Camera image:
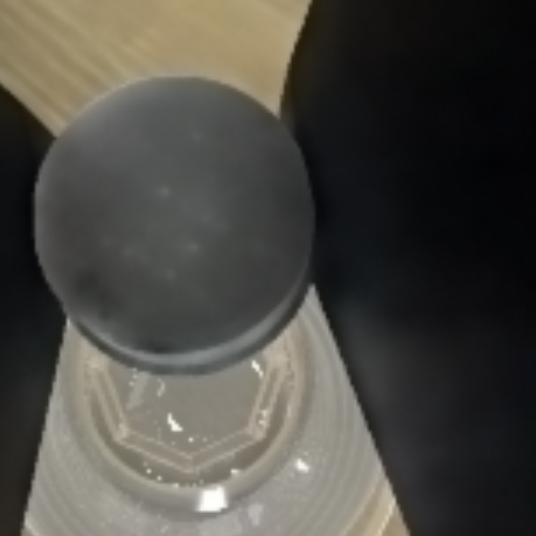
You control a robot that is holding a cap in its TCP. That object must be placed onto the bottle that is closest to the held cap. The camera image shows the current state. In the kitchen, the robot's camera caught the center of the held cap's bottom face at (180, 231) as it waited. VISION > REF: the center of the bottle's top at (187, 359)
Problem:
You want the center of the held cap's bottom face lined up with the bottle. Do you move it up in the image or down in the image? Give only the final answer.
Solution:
down
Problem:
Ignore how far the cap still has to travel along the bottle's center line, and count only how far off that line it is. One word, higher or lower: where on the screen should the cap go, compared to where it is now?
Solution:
lower
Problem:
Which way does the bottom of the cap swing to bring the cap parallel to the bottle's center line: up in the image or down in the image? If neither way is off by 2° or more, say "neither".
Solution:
neither
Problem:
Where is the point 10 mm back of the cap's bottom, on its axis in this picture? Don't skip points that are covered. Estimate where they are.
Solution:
(172, 207)
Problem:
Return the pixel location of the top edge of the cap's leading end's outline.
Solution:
(180, 105)
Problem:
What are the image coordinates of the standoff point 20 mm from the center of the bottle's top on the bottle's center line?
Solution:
(186, 339)
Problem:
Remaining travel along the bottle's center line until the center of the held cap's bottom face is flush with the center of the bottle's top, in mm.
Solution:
Hard to tell when looking along the axis: probably 1 to 12 mm. A look from the side would settle it.
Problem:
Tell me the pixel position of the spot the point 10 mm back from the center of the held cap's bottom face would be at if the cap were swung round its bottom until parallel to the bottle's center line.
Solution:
(179, 207)
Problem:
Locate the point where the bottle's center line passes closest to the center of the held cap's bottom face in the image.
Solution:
(187, 354)
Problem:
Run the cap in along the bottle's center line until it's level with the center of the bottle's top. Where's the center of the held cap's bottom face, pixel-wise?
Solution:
(181, 244)
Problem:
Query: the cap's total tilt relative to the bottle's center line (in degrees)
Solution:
4
